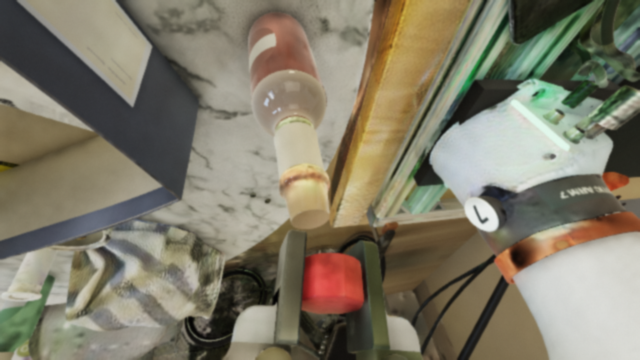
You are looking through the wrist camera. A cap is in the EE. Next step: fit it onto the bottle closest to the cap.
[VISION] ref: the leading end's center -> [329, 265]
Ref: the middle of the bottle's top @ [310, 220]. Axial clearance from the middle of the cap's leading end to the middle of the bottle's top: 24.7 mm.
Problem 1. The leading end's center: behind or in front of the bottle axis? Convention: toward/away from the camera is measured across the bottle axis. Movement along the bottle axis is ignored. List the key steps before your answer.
Leading end at [329, 265], bottle at [310, 220]
Gap along the axis ≈ 24.7 mm
Pushed straight on, it lands at [317, 212]
Its miss has a component of 6.4 px toward the viewer
Scale that way ≈ 1.09 px/mm
Offset = 6.4 / 1.09 = 5.9 mm
=> In front

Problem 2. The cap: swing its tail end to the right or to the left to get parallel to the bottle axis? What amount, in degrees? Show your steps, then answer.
Leading end at [329, 265]
10 mm back along its center line: [329, 292]
If it were straight, that would be at [334, 292]
The difference has a component of 5.3 px to the left
At about 2.73 px/mm, that's 5.3 / 2.73 = 1.9 mm
Its tail end leans asin(1.9 / 10) = 11° that way, so its leading end points to the right
=> Right, 11 degrees

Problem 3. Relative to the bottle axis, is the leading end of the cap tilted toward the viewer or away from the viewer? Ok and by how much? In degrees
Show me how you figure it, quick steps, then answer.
If it were straight, the cap would be seen about 71° from end-on
It's seen about 69° from end-on
Its tail end leans 71 - 69 = 2° toward the viewer, so its leading end points away from the viewer
=> Away, 2 degrees
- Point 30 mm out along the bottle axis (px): [323, 286]
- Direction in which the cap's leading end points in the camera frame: [0.01, -0.77, 0.63]
